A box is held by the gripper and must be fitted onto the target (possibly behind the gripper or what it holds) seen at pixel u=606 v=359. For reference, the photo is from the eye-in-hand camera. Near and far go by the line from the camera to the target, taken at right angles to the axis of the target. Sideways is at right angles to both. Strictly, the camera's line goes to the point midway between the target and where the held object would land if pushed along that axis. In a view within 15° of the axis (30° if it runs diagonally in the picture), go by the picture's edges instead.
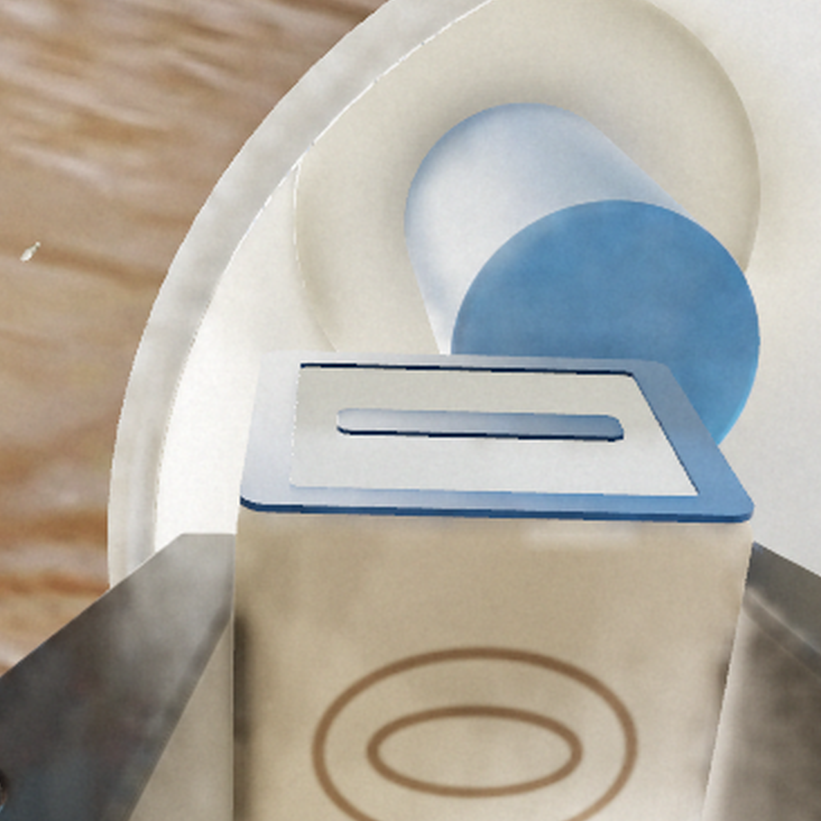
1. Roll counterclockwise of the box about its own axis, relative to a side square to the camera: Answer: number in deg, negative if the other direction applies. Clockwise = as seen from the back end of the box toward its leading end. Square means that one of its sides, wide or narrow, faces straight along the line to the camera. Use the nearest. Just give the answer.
-14
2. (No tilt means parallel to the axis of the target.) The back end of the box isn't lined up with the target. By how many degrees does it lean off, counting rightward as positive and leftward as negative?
-2°
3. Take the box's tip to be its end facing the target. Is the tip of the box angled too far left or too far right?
Too far right
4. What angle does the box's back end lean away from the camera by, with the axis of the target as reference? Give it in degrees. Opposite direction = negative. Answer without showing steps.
3
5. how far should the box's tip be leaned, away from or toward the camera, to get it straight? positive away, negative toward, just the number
+3°
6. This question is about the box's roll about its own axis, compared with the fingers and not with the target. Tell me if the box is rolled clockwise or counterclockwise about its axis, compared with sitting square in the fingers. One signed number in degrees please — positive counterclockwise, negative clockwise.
-1
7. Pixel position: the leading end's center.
(445, 544)
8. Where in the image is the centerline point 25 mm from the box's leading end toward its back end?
(480, 725)
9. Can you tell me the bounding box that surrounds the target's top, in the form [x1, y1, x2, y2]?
[451, 202, 762, 504]
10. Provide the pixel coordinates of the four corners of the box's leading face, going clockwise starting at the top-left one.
(260, 342), (664, 358), (610, 722), (248, 711)
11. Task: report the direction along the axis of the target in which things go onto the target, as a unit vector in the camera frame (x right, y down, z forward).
[-0.03, -0.39, 0.92]
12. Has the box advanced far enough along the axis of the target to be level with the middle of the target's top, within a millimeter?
no
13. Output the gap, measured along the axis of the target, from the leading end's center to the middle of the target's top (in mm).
33.4 mm
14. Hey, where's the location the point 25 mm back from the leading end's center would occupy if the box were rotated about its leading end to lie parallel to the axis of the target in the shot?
(486, 705)
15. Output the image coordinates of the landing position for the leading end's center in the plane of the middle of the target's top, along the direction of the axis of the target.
(410, 403)
